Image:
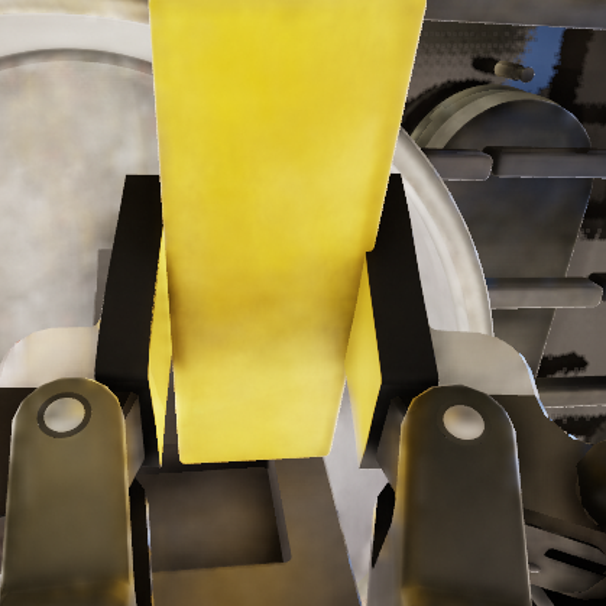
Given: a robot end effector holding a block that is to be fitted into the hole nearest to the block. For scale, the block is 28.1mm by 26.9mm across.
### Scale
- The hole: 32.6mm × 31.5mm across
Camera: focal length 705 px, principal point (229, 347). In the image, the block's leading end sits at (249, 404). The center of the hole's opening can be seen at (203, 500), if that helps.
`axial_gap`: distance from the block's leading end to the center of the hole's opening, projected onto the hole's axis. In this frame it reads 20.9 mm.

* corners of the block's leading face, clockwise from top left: (176, 356), (309, 350), (331, 458), (179, 466)
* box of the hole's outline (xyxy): [124, 437, 293, 574]
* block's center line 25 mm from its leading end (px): (254, 315)
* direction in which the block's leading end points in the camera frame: [-0.02, 0.67, 0.74]
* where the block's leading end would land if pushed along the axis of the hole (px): (244, 470)

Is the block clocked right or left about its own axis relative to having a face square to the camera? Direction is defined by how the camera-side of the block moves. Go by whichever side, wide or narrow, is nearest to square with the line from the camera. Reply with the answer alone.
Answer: right

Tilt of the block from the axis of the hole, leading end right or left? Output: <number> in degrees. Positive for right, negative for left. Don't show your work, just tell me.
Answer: 1

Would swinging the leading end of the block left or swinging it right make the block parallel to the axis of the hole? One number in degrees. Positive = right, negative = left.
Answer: -1

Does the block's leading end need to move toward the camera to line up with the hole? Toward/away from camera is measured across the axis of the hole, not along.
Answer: yes

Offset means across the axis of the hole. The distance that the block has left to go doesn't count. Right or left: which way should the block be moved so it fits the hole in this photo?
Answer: left

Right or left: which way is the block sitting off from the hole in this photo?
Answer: right

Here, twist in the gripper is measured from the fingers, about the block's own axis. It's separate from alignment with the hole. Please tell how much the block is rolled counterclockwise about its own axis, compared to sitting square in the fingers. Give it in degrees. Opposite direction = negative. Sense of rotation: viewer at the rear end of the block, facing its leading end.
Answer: 6

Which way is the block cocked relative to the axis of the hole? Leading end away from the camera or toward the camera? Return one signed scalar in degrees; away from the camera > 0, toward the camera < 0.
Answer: 5

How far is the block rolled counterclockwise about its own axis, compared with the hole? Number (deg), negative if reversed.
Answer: -2

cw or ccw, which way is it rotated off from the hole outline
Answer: cw
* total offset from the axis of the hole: 12 mm
